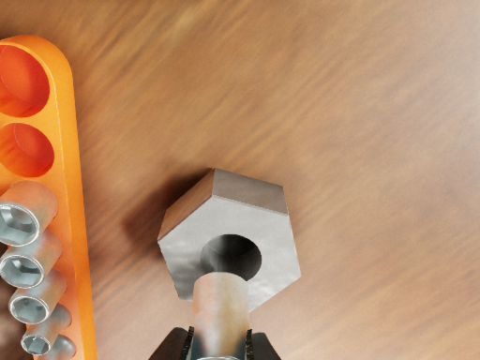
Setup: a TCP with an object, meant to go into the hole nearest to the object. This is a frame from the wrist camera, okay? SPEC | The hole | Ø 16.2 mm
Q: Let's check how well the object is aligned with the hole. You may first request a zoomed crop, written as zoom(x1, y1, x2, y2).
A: zoom(110, 160, 310, 360)
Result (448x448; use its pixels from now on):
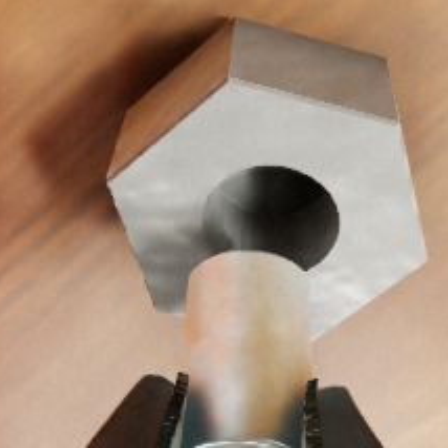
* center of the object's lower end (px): x=249, y=281
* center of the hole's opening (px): x=270, y=223
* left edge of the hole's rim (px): x=200, y=221
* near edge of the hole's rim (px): x=273, y=164
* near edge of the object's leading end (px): x=250, y=247
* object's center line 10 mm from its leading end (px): x=245, y=365
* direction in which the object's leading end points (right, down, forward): [0.01, -0.70, 0.71]
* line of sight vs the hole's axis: 37°
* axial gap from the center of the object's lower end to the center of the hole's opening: 4.8 mm
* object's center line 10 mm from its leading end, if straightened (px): x=245, y=346
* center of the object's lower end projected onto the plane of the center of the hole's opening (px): x=251, y=254
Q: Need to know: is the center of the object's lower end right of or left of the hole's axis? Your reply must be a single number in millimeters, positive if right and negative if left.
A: -2.1
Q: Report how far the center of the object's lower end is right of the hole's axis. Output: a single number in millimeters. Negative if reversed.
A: -2.1
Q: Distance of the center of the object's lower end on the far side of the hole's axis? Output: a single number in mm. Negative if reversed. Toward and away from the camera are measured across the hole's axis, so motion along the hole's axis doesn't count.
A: +4.5
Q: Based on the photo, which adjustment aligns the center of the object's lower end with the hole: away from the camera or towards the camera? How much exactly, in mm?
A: 4.5 mm towards
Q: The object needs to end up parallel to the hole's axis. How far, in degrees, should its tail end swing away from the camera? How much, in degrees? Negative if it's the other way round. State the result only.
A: -18
